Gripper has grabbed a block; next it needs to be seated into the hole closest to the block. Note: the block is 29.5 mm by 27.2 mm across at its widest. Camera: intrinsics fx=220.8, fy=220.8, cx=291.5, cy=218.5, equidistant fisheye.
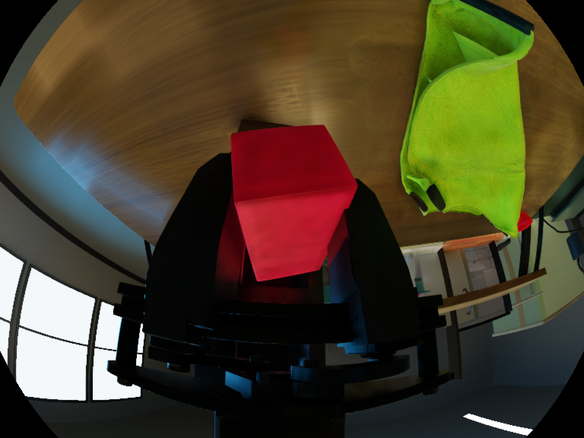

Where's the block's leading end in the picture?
[283, 250]

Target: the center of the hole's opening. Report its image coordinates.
[275, 257]

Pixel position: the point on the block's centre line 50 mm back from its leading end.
[286, 176]

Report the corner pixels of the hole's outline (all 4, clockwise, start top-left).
[246, 227], [307, 233], [308, 288], [240, 283]

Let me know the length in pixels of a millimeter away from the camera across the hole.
1.9

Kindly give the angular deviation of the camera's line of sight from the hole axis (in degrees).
23°

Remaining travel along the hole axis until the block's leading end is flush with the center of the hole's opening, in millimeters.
3.4 mm

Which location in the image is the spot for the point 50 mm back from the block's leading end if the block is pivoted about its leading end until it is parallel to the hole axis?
[310, 181]

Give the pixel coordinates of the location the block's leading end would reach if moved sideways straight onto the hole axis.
[276, 254]

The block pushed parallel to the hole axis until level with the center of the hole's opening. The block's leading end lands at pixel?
[282, 253]

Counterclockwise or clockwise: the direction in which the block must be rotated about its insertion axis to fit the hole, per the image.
clockwise

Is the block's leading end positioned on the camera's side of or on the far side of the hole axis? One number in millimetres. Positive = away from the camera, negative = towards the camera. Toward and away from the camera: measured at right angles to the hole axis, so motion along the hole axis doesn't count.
3.3

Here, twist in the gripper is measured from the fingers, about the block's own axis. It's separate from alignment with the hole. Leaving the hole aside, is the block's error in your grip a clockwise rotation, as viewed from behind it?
No

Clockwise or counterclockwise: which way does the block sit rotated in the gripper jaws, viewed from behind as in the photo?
Counterclockwise

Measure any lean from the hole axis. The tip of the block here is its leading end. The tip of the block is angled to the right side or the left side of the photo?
It is angled to the right side.

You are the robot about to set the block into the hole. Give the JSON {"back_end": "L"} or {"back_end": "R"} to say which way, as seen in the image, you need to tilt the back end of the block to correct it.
{"back_end": "R"}
